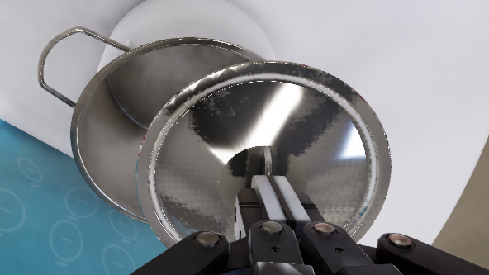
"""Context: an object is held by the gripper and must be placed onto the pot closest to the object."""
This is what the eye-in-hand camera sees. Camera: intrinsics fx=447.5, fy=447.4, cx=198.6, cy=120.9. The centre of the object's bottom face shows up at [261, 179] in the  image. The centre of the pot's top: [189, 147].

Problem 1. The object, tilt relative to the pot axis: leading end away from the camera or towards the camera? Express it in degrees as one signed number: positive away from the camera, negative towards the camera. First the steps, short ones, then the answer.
If it were straight, the object would be seen about 42° from end-on
It's seen about 31° from end-on
Its back end leans 42 - 31 = 11° towards the camera, so its leading end points away from the camera
=> 11
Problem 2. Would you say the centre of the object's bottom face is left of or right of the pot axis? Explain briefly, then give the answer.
Leading end at [261, 179], pot at [189, 147]
Gap along the axis ≈ 11.1 mm
Pushed straight on, it lands at [257, 162]
Its miss has a component of 65.5 px right
Scale that way ≈ 2.41 px/mm
Offset = 65.5 / 2.41 = 27.2 mm
=> Right
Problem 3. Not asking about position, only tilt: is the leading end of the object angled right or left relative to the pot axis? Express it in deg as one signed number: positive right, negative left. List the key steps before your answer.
Leading end at [261, 179]
10 mm back along its center line: [264, 192]
If it were straight, that would be at [265, 196]
The difference has a component of 0.5 px left
At about 2.64 px/mm, that's 0.5 / 2.64 = 0.2 mm
Its back end leans asin(0.2 / 10) = 1° that way, so its leading end points right
=> 1
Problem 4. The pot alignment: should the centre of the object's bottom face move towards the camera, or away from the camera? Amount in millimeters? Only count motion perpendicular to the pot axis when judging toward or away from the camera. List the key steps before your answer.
Leading end at [261, 179], pot at [189, 147]
Gap along the axis ≈ 11.1 mm
Pushed straight on, it lands at [257, 162]
Its miss has a component of 21.9 px away from the camera
Scale that way ≈ 1.9 px/mm
Offset = 21.9 / 1.9 = 11.5 mm
=> Towards, 11.5 mm
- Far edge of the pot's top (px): [203, 230]
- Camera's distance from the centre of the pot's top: 18.4 cm
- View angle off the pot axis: 37°
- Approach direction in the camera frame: [-0.03, -0.55, 0.84]
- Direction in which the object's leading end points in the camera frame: [0.02, -0.39, 0.92]
